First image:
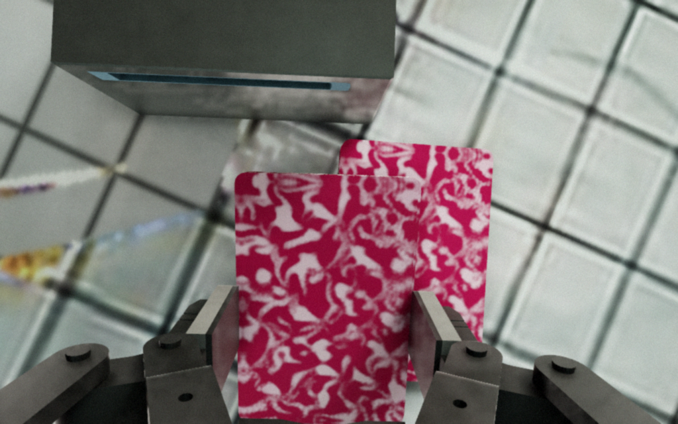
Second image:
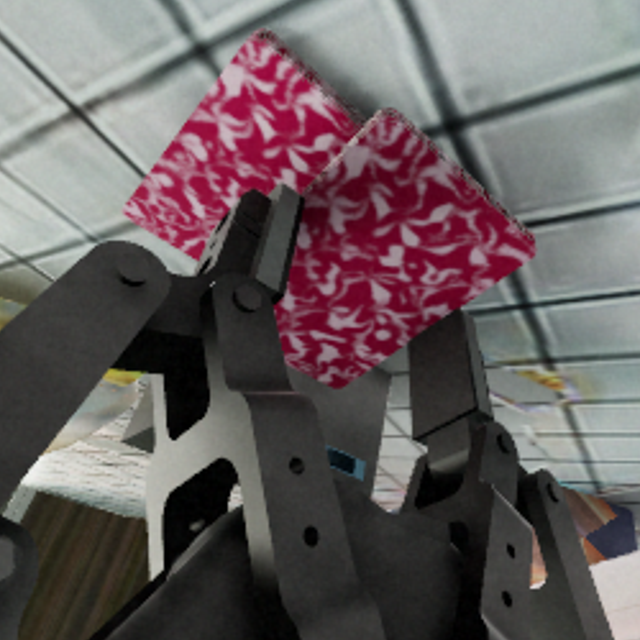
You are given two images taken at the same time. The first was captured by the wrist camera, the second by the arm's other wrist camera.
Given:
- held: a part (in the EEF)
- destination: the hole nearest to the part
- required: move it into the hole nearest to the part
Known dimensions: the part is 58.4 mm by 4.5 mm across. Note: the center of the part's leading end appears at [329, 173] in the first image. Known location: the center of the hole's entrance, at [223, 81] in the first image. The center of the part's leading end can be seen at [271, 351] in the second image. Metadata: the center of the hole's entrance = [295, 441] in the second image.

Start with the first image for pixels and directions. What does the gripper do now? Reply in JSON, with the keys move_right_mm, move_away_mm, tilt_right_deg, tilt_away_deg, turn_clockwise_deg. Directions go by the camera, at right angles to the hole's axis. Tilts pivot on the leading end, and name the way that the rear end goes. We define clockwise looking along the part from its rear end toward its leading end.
{"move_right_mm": -32.0, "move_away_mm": -13.5, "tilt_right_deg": -2, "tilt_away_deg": -14, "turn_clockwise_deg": 0}

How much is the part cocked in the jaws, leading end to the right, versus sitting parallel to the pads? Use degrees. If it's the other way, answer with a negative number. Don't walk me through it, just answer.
0.0
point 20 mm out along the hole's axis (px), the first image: [220, 153]
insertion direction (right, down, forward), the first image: [0.04, -1.00, 0.02]
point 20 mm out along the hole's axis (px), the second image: [325, 433]
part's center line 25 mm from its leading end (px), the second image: [315, 314]
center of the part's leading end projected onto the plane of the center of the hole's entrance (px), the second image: [240, 368]
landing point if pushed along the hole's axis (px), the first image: [331, 102]

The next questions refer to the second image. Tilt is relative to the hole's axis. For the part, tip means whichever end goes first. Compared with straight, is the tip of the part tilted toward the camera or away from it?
The tip is tilted 8.9° toward the camera.

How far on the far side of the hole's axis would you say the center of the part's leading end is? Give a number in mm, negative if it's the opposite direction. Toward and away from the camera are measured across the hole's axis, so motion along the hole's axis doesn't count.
-12

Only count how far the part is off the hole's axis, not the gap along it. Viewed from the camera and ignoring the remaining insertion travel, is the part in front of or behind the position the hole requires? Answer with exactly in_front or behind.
in_front
